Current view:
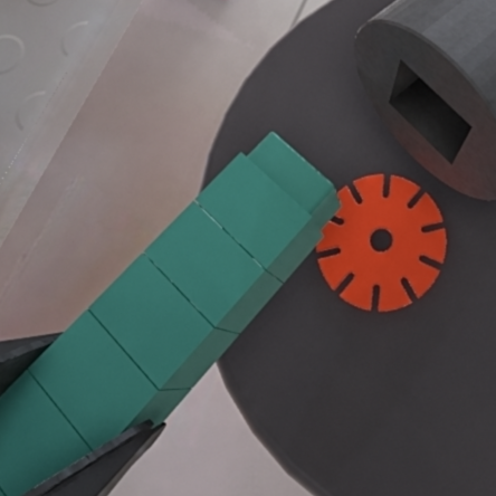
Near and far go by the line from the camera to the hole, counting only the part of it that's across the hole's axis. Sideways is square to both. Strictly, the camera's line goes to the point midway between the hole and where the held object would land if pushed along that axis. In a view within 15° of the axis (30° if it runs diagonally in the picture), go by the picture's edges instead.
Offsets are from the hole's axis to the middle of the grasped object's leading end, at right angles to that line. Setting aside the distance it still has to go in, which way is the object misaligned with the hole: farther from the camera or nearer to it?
Farther

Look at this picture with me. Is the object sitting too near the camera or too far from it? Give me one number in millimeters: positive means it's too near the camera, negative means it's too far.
-10 mm

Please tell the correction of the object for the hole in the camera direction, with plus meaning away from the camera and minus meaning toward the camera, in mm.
-10 mm

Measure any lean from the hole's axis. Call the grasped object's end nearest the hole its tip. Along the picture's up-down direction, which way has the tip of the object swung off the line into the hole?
Upward

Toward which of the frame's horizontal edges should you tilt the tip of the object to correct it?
Toward the bottom edge

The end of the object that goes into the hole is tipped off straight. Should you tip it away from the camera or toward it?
away

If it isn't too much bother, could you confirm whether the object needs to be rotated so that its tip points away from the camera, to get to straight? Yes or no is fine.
Yes

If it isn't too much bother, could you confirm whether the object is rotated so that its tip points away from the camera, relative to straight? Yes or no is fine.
No

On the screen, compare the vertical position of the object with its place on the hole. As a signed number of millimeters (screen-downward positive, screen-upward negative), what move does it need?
+8 mm
